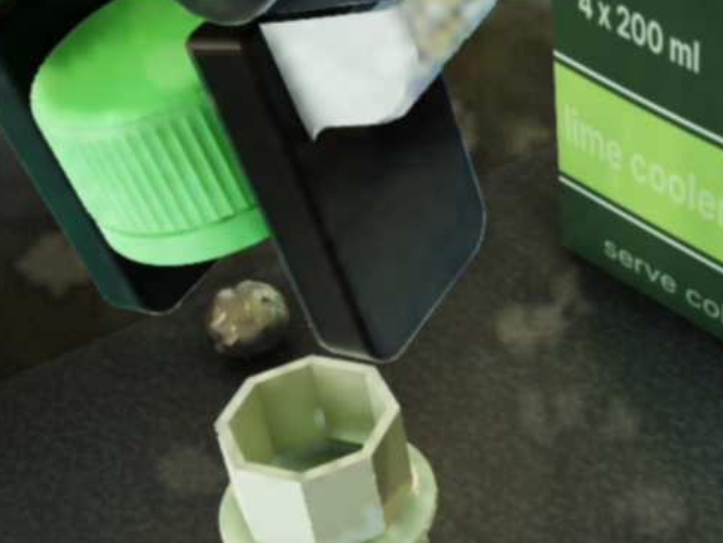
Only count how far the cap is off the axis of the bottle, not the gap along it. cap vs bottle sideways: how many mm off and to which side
2 mm, left

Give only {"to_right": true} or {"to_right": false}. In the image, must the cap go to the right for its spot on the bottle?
{"to_right": true}

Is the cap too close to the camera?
Yes.

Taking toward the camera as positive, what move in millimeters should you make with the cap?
-2 mm

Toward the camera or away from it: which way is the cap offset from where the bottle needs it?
Toward

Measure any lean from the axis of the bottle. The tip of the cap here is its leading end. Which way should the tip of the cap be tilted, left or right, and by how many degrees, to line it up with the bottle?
Left, 12 degrees
